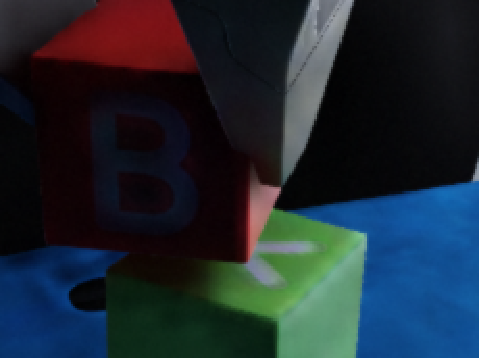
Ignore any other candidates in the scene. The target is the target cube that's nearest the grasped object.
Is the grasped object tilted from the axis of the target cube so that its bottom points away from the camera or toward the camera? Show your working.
If it were straight, the grasped object would be seen about 62° from end-on
It's seen about 60° from end-on
Its rear end leans 62 - 60 = 2° toward the camera, so its bottom points away from the camera
Final answer: Away

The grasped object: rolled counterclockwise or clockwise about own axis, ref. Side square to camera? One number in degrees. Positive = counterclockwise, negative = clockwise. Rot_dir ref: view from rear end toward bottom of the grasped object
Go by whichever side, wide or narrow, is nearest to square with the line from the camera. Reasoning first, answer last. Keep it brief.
Across its bottom, its midline runs from (82, 196) to (270, 216)
Square to the camera, that would run from (75, 210) to (272, 202)
So it's rolled about 17° clockwise
Final answer: -17

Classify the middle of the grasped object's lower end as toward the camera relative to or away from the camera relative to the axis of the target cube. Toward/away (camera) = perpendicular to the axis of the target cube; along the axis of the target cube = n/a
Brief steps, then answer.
Bottom at (177, 206), target cube at (244, 249)
Gap along the axis ≈ 4.7 mm
Pushed straight on, it lands at (176, 232)
Its miss has a component of 17.5 px away from the camera
Scale that way ≈ 3.13 px/mm
Offset = 17.5 / 3.13 = 5.6 mm
Final answer: Away

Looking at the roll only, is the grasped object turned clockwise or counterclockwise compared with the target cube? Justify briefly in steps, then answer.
Across its bottom, its midline runs from (82, 196) to (270, 216)
Matched to the target cube, that would run from (97, 184) to (259, 230)
So it's rolled about 17° counterclockwise
Final answer: Counterclockwise

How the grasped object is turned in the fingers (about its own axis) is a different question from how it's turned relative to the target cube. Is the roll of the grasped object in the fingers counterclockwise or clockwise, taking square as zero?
Counterclockwise
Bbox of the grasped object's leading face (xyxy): [42, 154, 289, 267]
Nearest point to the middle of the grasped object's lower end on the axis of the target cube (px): (245, 223)
